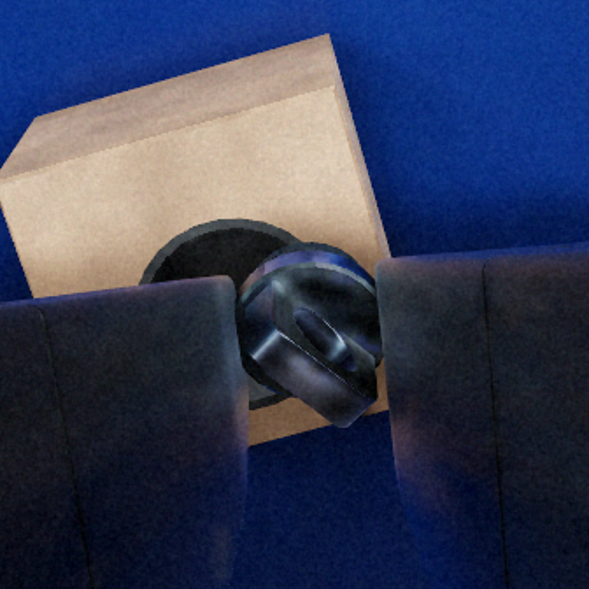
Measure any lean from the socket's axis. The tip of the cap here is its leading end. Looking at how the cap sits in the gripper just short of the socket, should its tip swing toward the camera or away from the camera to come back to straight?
Its tip should swing 10° away from the camera.

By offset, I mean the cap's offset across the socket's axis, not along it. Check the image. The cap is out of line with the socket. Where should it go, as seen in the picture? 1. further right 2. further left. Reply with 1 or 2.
2

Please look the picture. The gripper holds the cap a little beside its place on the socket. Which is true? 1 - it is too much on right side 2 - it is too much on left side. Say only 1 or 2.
1

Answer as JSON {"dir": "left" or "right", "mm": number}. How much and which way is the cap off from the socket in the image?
{"dir": "right", "mm": 6.2}

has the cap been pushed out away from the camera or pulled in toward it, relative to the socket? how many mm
pulled in toward the camera, 6.8 mm

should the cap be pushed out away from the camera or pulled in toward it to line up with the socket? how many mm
pushed out away from the camera, 6.8 mm
